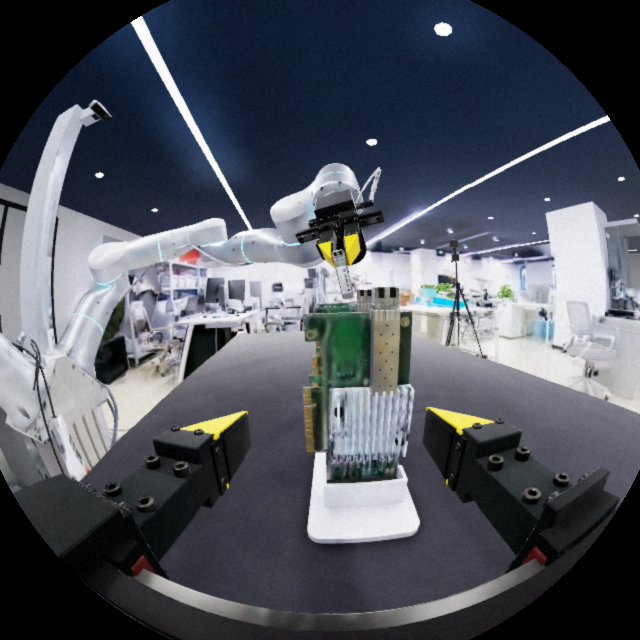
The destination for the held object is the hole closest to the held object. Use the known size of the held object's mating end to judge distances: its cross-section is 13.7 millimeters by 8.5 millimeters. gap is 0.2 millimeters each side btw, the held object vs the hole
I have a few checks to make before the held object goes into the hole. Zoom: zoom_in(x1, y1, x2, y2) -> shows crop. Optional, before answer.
zoom_in(290, 220, 390, 320)
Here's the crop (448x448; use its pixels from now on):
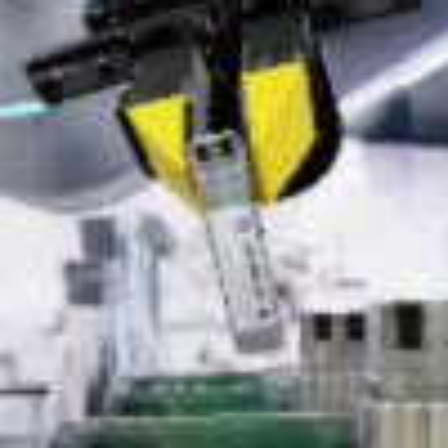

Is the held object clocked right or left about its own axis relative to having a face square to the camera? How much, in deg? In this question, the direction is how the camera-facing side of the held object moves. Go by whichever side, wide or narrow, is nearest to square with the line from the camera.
Unclear from this view: probably between 27.0° left and 13.0° right. A closer look or another angle would help.

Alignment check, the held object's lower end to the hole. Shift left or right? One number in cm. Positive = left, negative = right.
-0.8

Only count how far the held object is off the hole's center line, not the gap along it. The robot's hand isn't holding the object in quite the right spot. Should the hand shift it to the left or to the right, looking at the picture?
It should shift it to the right.

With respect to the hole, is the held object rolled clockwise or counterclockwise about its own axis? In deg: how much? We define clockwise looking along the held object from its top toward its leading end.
Hard to tell from this view: probably between 47.0° clockwise and 7.0° clockwise. I'd look again from closer, or from another side.

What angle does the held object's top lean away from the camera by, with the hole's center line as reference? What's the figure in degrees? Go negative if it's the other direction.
-3.9

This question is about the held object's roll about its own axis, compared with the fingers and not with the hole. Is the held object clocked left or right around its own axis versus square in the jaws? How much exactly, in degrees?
Hard to tell from this view: probably between 19.0° left and 21.0° right. A closer look or another angle would help.

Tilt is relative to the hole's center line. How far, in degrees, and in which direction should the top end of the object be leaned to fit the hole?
11.3° to the right

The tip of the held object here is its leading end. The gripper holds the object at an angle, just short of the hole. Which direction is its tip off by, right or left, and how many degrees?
Right, 11.3 degrees

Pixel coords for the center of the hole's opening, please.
[292, 363]

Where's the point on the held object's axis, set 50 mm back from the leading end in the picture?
[219, 164]

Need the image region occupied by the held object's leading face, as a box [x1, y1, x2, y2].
[236, 343, 290, 357]

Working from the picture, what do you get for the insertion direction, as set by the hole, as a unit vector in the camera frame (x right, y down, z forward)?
[0.03, 0.99, 0.10]

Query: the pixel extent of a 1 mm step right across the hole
3.8

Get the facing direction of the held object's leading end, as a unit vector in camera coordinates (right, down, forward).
[0.23, 0.96, 0.14]

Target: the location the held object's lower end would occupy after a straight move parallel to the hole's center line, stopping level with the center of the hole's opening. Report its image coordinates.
[264, 364]

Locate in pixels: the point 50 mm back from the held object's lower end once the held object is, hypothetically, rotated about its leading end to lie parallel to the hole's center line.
[257, 160]
